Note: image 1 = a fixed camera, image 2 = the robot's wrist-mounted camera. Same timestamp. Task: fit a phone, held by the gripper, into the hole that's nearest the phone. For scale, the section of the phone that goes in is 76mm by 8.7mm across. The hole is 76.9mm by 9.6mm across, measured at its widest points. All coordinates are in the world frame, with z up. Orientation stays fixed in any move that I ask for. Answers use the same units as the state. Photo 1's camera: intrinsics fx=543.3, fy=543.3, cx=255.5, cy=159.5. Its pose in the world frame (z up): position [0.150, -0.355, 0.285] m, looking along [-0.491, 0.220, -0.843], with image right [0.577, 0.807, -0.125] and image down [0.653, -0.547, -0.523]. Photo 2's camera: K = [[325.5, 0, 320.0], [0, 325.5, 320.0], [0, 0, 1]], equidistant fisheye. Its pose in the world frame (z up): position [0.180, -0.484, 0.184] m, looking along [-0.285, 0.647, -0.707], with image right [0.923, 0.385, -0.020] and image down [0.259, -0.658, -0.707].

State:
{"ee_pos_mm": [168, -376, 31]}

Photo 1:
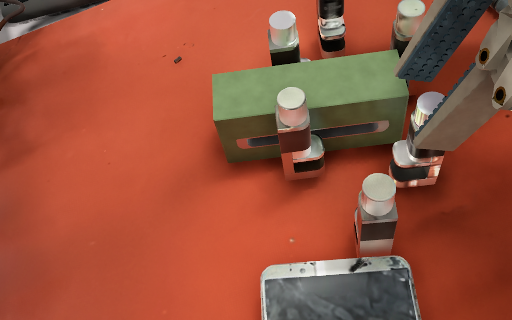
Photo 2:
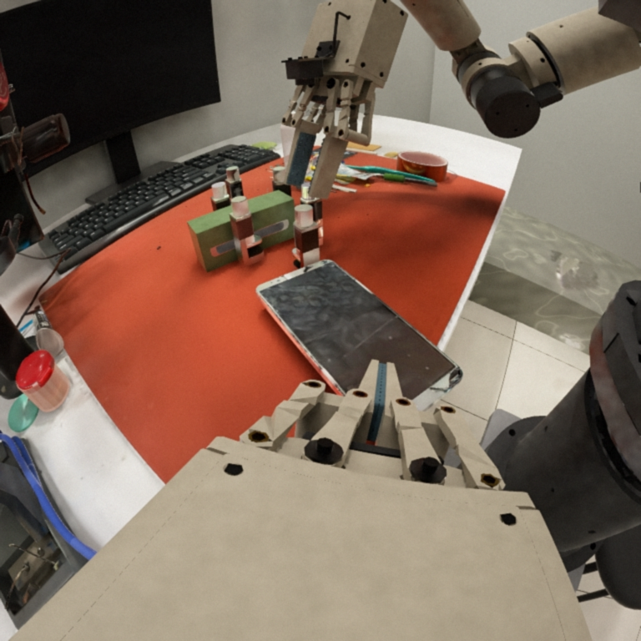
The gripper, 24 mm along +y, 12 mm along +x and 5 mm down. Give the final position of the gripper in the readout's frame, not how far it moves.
[180, -352, 26]
